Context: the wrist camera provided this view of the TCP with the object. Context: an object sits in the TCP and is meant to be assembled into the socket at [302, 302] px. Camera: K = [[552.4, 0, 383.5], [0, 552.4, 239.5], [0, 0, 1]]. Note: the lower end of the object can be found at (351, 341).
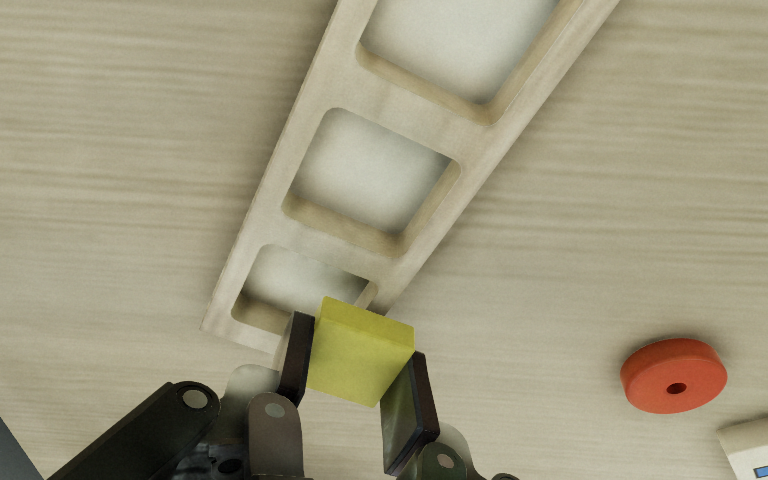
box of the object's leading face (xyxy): [290, 293, 415, 384]
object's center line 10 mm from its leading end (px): (349, 365)
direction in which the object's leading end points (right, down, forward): [0.03, -0.58, 0.81]
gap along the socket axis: 7.5 mm
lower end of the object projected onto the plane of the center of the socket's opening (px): (353, 324)
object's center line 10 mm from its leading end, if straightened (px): (349, 366)
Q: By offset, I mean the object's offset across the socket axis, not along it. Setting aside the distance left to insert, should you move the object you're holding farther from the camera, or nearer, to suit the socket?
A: Nearer
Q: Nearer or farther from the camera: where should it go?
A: nearer
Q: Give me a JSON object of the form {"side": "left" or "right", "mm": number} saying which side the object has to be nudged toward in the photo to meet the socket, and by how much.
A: {"side": "left", "mm": 17.9}
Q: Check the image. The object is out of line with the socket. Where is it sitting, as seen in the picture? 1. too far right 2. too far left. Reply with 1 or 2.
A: 1
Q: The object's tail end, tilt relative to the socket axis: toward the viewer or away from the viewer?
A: toward
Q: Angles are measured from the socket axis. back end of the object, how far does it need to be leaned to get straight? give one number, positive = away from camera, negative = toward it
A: +4°
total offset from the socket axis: 19.5 mm
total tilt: 4°
